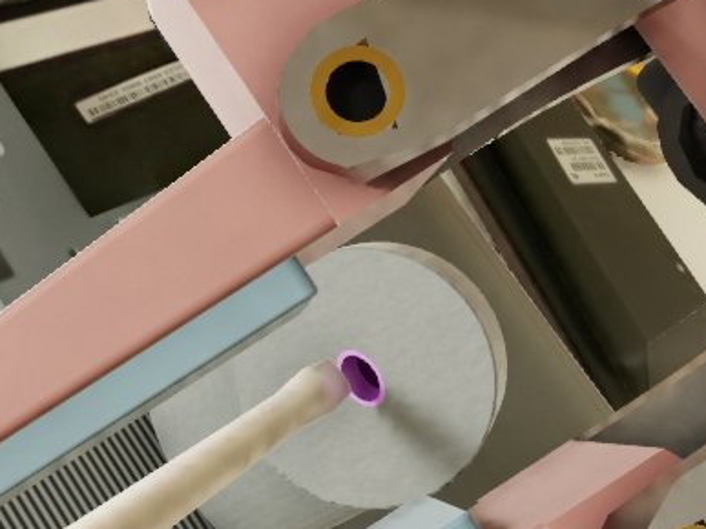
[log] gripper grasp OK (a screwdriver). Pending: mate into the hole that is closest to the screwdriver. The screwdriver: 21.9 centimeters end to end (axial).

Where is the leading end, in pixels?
(338, 375)
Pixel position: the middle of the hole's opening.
(360, 378)
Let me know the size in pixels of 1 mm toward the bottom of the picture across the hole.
5.4
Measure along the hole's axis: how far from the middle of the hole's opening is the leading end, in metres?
Unclear when looking along the axis: about 0.000 to 0.013 m. A side view would help.
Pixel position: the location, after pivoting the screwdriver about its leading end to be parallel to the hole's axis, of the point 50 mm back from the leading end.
(271, 422)
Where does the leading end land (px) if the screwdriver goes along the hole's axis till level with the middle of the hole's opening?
(342, 372)
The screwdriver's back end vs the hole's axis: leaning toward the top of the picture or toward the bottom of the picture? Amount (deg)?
down, 3°
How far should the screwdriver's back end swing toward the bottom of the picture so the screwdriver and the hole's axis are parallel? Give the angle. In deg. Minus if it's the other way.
-3
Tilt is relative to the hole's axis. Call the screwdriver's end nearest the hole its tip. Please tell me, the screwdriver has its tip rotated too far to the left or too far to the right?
Too far to the right.
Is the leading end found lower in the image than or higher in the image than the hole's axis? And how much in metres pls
higher, 0.001 m
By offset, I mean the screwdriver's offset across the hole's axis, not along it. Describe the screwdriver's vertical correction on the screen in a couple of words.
Move it down
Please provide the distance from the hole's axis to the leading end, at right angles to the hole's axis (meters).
0.003 m
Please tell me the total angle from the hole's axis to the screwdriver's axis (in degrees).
4°
